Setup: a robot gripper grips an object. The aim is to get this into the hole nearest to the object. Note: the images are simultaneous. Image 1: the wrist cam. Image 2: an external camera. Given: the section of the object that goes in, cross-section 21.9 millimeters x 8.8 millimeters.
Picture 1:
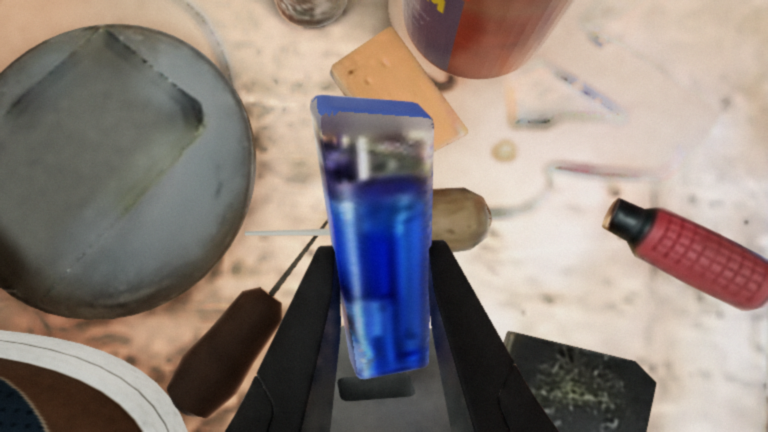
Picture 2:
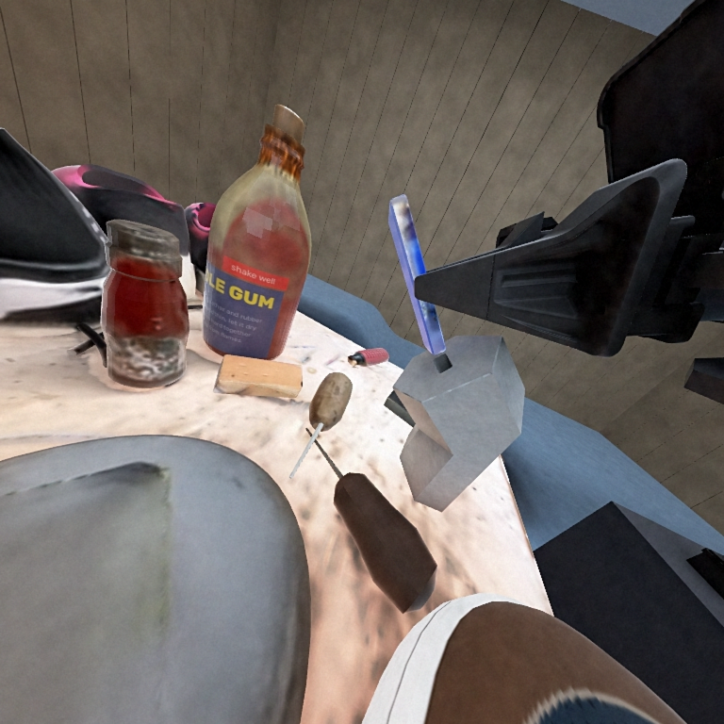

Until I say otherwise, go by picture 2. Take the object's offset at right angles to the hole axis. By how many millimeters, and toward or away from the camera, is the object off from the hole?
4.5 mm away from the camera.
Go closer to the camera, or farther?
Closer.
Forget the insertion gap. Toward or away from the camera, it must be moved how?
Toward the camera
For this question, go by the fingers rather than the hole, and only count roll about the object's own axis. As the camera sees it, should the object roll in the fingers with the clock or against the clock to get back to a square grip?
with the clock
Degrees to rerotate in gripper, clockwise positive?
+10°
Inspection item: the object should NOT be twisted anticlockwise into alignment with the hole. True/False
True
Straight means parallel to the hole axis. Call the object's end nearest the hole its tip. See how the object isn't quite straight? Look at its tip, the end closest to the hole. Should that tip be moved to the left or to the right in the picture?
Right
